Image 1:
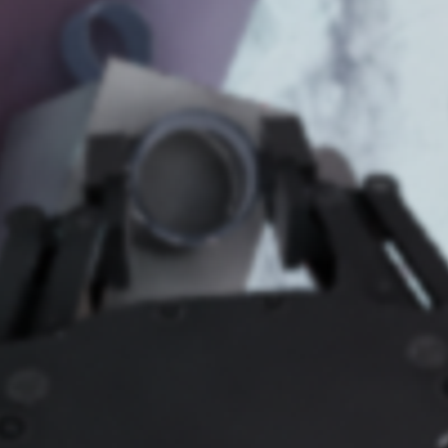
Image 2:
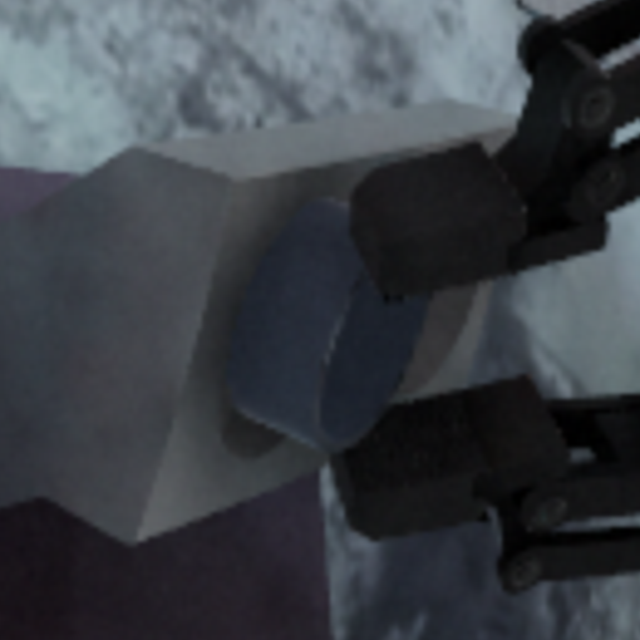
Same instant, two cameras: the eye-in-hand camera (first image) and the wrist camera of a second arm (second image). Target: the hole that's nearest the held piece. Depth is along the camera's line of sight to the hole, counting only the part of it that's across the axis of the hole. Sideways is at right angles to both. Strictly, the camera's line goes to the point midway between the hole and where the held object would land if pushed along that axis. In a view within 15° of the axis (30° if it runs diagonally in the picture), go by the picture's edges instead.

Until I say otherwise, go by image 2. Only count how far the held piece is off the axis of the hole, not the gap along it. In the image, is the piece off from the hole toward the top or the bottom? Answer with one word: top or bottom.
top
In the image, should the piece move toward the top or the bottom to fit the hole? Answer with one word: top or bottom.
bottom
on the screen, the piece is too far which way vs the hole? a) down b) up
b
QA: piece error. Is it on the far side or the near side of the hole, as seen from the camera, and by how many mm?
Near side, 4.2 mm
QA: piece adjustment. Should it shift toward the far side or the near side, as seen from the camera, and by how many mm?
Far side, 4.2 mm
